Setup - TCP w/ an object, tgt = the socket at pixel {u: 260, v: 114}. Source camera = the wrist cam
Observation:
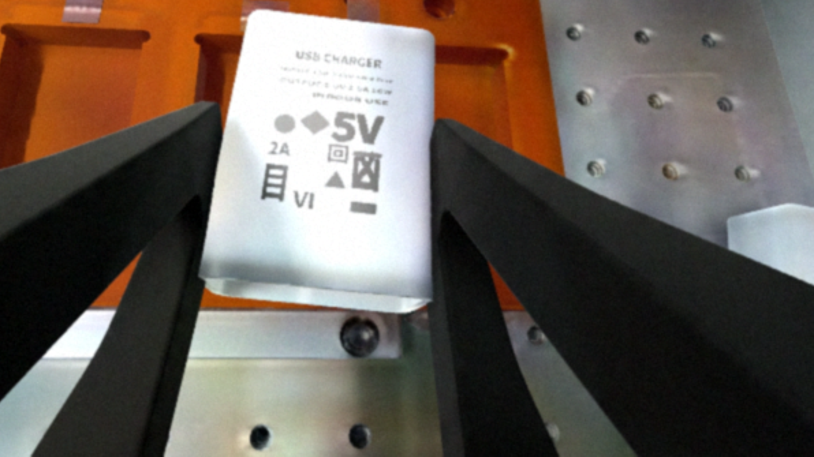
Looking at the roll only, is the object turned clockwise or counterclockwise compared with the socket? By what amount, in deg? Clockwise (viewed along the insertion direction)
5 deg clockwise

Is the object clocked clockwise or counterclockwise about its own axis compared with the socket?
clockwise

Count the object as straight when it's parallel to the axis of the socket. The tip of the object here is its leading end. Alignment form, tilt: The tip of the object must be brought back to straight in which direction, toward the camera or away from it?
The tip must be brought back 3° away from the camera.

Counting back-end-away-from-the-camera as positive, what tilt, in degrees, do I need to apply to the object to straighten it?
-3 degrees

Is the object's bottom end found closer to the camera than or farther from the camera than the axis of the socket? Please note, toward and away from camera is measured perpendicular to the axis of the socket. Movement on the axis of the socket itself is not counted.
closer

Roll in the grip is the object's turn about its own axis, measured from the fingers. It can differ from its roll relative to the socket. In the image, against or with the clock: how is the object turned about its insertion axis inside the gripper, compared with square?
with the clock

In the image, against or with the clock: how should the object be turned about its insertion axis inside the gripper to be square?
against the clock
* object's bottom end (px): (324, 184)
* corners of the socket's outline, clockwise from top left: (194, 31), (334, 39), (332, 203), (175, 200)
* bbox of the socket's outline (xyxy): [175, 31, 334, 203]
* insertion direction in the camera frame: [-0.09, 0.31, 0.95]
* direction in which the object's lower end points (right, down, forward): [-0.08, 0.36, 0.93]
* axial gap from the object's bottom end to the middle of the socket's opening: 27.2 mm
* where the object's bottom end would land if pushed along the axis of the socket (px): (319, 213)
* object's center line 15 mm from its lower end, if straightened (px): (329, 160)
